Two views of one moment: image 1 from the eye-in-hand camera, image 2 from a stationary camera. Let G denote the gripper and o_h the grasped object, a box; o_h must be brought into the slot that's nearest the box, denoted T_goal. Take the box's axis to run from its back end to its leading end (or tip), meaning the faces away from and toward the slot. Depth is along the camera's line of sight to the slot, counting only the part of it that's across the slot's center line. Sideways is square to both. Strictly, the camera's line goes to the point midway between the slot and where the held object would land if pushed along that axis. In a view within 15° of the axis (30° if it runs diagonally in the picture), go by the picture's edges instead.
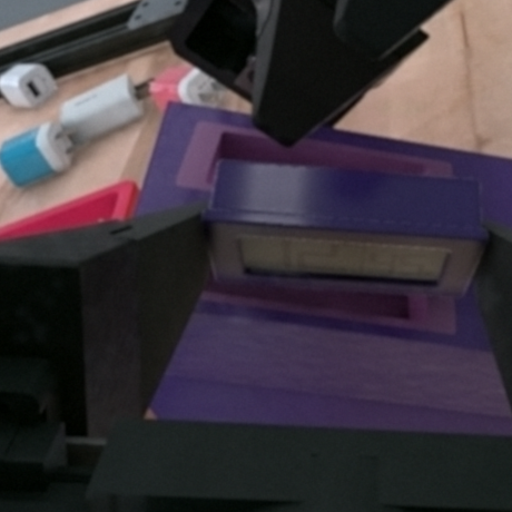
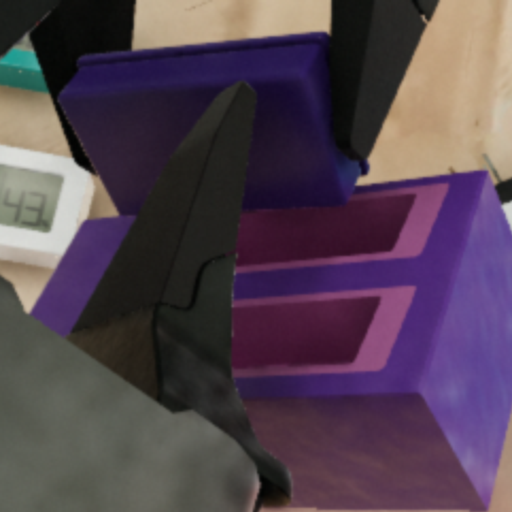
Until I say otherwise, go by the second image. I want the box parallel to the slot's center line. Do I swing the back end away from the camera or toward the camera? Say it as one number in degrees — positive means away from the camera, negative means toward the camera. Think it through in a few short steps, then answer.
If it were straight, the box would be seen about 59° from end-on
It's seen about 60° from end-on
Its back end leans 60 - 59 = 1° away from the camera, so its leading end points toward the camera
So: -1
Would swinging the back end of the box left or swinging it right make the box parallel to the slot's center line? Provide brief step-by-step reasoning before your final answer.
Leading end at (242,196)
30 mm back along its center line: (190,72)
If it were straight, that would be at (170,83)
The difference has a component of 21.9 px right
At about 5.0 px/mm, that's 21.9 / 5.0 = 4.4 mm
Its back end leans asin(4.4 / 30) = 8° that way, so its leading end points left
So: Left
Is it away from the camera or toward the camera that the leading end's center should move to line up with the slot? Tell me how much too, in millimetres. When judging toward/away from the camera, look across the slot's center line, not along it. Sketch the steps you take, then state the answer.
The second image: leading end at (242,196), slot at (287,234)
The first image: leading end at (342,261), slot at (310,273)
Let g be the gap along the axis, d the offset away from the second image's camera, and s the offset to the right in the second image
s ≈ -4.1 mm
In the second image it looks 12.0 mm out along the axis: 0.83 g + 0.56 d + 0.01 s = 12.0
In the first image it looks 4.4 mm out along the axis: 0.48 g - 0.61 d - 0.63 s = 4.4
Solving: g = 10.8 mm, d = 5.5 mm
So: 5.5 mm toward
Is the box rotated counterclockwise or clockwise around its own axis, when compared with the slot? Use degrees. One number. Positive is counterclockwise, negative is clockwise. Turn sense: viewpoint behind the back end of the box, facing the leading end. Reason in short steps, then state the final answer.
Across its leading end, its midline runs from (130,202) to (362,190)
Matched to the slot, that would run from (132,199) to (360,193)
So it's rolled about 2° counterclockwise
So: 2
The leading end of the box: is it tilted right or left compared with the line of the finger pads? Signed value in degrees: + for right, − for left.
0
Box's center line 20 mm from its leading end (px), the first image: (346,224)
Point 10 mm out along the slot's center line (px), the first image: (315,253)
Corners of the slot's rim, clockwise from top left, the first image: (194,224), (428,259), (427,322), (178,288)
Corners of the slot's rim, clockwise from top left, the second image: (191,220), (417,192), (397,251), (165,273)
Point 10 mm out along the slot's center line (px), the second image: (266,201)
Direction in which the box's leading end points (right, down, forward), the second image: [0.21, 0.67, 0.71]
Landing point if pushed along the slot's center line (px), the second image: (264,232)
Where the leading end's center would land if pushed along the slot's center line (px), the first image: (335,282)
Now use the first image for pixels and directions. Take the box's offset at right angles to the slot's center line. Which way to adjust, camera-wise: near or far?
Far.
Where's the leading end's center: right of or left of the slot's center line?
Right
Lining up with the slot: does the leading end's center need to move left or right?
Left
